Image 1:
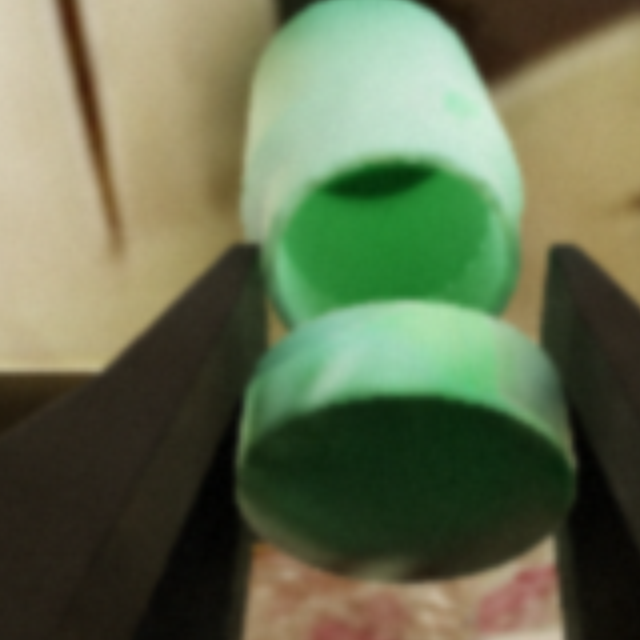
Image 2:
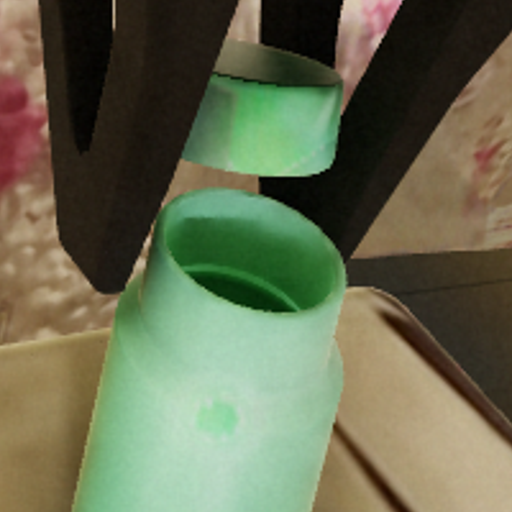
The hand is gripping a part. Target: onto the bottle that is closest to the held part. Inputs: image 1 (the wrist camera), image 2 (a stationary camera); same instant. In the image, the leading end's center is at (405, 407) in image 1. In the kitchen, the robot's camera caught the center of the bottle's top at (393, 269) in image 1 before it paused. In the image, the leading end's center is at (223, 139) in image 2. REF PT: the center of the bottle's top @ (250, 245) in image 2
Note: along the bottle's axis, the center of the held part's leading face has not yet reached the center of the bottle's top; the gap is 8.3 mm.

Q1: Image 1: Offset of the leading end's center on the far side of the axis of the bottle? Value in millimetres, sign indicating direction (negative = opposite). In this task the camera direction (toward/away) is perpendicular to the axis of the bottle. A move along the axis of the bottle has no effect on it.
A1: 10.3
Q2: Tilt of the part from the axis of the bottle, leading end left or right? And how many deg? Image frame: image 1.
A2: right, 6.8°
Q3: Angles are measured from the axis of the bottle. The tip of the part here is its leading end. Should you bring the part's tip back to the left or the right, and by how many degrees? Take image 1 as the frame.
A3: The left, 6.8°
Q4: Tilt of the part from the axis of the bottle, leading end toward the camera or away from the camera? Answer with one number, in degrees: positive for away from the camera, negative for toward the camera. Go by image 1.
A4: -13.7
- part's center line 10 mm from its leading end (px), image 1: (405, 494)
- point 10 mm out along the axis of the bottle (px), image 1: (403, 324)
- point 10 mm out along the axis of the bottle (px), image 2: (267, 173)
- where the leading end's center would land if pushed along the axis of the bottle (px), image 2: (210, 195)
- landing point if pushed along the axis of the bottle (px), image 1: (397, 359)
